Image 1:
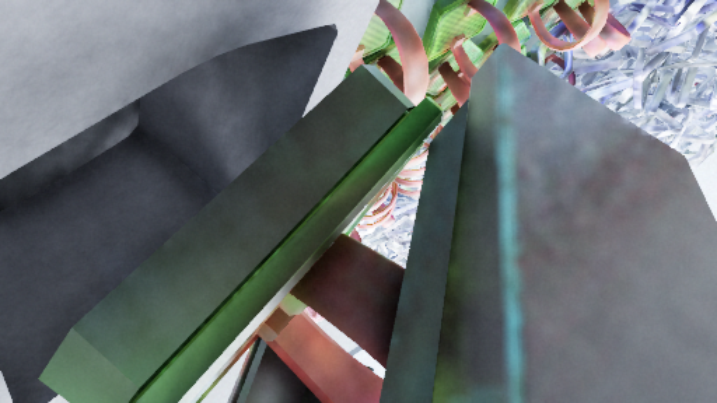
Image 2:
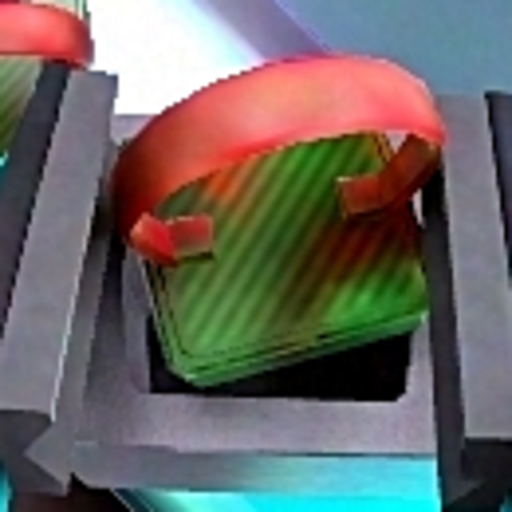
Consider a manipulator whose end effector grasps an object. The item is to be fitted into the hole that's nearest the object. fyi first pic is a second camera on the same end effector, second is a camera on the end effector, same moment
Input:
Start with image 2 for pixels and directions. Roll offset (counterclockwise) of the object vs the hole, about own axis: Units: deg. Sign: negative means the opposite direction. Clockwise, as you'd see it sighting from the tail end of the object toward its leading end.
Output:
19
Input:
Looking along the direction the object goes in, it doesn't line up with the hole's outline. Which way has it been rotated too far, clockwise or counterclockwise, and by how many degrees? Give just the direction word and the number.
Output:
counterclockwise 19
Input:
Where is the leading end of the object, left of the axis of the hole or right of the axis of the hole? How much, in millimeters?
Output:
right, 1.0 mm
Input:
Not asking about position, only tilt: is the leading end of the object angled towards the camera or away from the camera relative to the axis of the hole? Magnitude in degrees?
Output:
towards, 1°
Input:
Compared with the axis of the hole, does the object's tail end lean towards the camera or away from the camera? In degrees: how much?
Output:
away, 1°
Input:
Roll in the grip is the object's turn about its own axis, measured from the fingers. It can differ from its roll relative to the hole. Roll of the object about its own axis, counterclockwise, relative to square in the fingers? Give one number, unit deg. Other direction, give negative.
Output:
19
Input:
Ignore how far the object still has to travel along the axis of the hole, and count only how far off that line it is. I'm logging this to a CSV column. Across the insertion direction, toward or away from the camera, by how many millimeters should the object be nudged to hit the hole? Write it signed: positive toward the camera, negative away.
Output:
3.1
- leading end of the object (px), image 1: (231, 243)
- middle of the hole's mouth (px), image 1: (178, 226)
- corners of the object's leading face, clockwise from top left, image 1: (11, 372), (383, 37), (309, 196), (127, 383)
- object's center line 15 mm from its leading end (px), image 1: (321, 323)
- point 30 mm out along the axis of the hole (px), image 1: (371, 394)
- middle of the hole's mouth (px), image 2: (272, 274)
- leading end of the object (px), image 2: (274, 244)
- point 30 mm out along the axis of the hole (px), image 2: (264, 203)
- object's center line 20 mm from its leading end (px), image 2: (278, 193)
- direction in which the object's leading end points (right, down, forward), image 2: [-0.11, 0.43, 0.89]
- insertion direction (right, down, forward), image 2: [-0.04, 0.42, 0.91]
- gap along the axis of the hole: 5.6 mm
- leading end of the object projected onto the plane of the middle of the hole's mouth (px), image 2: (276, 257)
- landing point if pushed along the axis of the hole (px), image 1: (198, 214)
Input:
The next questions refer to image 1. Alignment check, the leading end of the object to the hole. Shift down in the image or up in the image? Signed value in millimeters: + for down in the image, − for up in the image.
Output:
2.6
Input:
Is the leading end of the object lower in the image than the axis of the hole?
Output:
no
